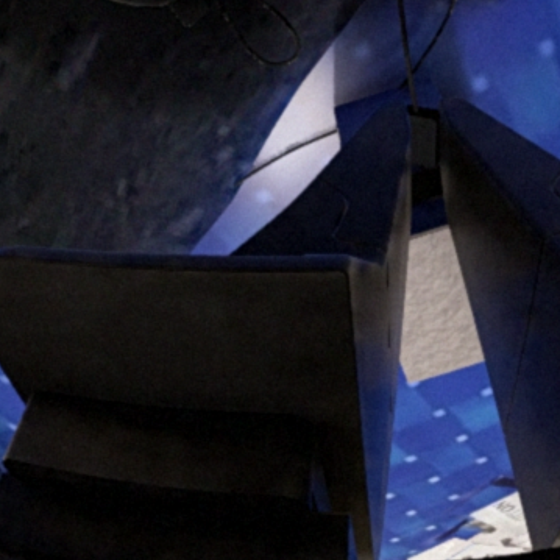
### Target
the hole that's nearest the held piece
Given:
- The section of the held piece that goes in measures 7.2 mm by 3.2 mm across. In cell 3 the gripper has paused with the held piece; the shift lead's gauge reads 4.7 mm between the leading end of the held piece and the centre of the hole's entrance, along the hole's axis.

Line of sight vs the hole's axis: 56 degrees
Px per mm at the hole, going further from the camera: 3.0

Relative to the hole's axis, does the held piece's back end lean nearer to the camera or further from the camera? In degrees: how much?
Nearer, 4 degrees

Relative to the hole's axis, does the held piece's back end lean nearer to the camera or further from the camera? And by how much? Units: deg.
Nearer, 4 degrees

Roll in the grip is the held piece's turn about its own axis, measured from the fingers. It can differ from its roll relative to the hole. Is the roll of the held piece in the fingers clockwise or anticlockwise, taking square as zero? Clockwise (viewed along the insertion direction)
Clockwise
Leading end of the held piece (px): (420, 163)
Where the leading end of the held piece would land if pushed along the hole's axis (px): (426, 183)

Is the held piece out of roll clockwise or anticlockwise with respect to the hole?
Clockwise
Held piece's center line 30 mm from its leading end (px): (420, 8)
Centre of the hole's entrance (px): (425, 184)
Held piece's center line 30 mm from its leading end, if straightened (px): (379, 11)

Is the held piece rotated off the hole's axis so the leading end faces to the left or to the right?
Left
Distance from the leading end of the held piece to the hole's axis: 0.3 mm
